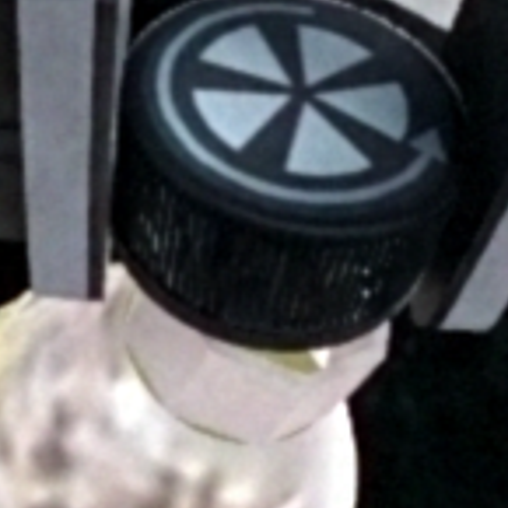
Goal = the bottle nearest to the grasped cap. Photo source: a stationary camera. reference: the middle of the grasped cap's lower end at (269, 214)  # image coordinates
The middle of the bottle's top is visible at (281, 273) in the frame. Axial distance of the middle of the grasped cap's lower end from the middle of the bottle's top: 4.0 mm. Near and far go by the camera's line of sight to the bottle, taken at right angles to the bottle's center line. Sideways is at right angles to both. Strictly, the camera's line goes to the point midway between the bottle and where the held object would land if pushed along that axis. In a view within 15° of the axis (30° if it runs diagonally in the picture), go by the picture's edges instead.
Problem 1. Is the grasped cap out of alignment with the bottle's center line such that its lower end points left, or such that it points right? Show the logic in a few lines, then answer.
Lower end at (269, 214)
10 mm back along its center line: (288, 143)
If it were straight, that would be at (311, 146)
The difference has a component of 20.7 px left
At about 11.13 px/mm, that's 20.7 / 11.13 = 1.9 mm
Its tail end leans asin(1.9 / 10) = 11° that way, so its lower end points right
Answer: Right
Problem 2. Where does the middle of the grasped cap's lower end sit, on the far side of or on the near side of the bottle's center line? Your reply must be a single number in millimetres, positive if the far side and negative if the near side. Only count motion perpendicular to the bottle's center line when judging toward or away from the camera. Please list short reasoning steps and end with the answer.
Lower end at (269, 214), bottle at (281, 273)
Gap along the axis ≈ 4.0 mm
Pushed straight on, it lands at (254, 238)
Its miss has a component of 13.7 px to the far side
Scale that way ≈ 7.25 px/mm
Offset = 13.7 / 7.25 = 1.9 mm
Answer: 1.9
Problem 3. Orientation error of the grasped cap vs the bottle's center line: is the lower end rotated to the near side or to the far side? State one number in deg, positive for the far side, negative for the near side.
6
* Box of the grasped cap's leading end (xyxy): [106, 102, 425, 354]
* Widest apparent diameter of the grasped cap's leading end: 324 px
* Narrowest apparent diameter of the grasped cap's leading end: 245 px
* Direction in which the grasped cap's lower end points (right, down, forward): [-0.13, 0.67, 0.73]
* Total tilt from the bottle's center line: 12 deg
